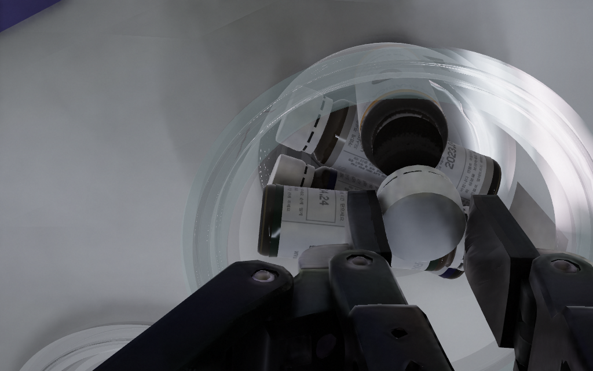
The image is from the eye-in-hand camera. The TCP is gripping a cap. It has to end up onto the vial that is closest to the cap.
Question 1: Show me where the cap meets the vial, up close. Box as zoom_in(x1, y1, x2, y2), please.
zoom_in(310, 90, 530, 310)
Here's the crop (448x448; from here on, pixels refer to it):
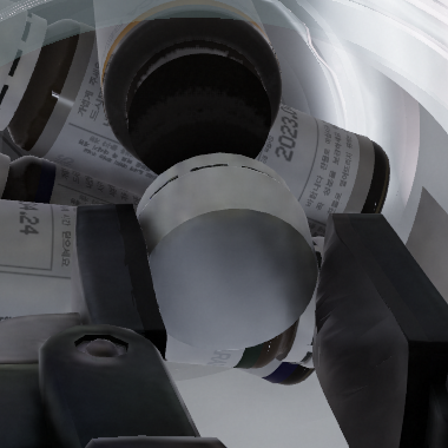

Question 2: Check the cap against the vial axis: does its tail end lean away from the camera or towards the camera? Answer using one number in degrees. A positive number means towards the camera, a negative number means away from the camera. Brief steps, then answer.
If it were straight, the cap would be seen about 27° from end-on
It's seen about 34° from end-on
Its tail end leans 34 - 27 = 7° away from the camera, so its leading end points towards the camera
Final answer: -7

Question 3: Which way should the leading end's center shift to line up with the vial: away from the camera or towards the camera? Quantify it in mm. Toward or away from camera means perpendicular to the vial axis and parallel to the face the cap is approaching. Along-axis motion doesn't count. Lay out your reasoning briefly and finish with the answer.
Leading end at [214, 221], vial at [199, 121]
Gap along the axis ≈ 5.1 mm
Pushed straight on, it lands at [210, 204]
Its miss has a component of 84.0 px away from the camera
Scale that way ≈ 7.01 px/mm
Offset = 84.0 / 7.01 = 12.0 mm
Final answer: 12.0 mm towards

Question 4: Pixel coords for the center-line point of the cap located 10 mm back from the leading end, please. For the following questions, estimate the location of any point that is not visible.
[225, 266]

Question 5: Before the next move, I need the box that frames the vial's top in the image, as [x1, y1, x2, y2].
[128, 54, 270, 184]

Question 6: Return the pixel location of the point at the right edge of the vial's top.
[270, 102]

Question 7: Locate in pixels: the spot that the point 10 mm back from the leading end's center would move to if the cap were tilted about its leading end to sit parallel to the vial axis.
[223, 258]
